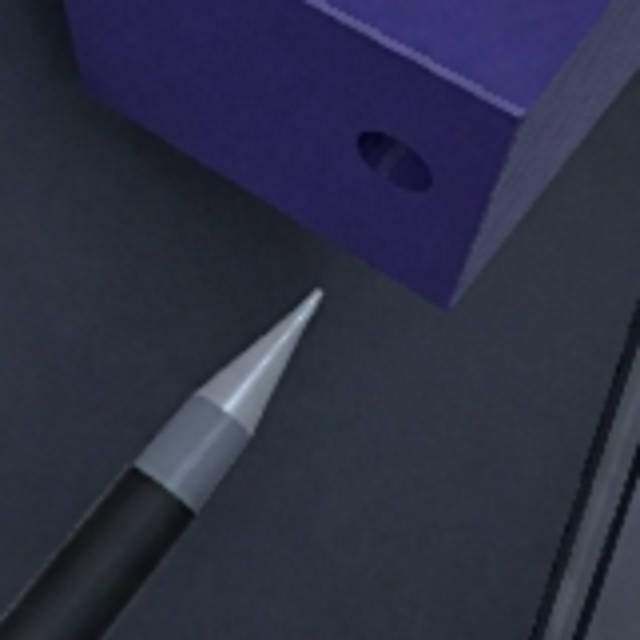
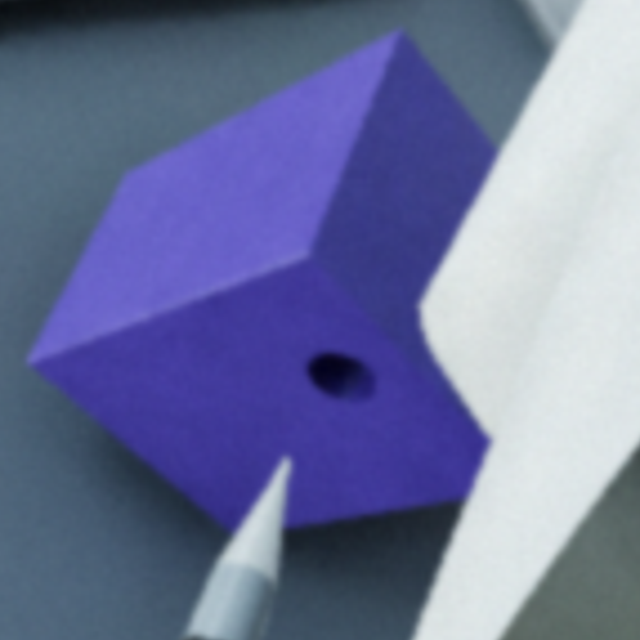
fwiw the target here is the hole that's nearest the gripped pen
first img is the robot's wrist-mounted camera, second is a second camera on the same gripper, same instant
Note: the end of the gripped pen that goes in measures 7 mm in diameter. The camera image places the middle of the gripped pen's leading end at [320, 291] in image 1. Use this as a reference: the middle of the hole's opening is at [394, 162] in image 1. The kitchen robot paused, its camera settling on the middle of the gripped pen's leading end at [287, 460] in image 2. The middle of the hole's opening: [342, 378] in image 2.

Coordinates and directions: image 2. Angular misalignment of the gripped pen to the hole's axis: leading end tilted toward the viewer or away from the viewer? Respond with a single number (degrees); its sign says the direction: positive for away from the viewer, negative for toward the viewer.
-1.8
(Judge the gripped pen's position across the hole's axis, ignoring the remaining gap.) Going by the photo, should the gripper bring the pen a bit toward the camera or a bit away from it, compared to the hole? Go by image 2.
A bit away from the camera, 6 mm.
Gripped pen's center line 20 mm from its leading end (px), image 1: [188, 457]
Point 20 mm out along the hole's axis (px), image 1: [272, 318]
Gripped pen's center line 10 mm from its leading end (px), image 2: [259, 537]
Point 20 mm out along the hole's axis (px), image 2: [291, 514]
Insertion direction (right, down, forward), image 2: [0.34, -0.81, 0.47]
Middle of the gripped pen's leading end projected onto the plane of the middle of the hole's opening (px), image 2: [333, 341]
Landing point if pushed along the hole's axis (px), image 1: [430, 150]
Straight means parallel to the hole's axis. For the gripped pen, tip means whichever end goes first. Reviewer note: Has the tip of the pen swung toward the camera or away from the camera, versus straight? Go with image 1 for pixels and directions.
The tip has swung 2.0° toward the camera.
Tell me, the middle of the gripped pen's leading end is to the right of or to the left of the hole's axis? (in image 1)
Right
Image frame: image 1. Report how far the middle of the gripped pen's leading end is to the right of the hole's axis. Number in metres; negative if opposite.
0.002
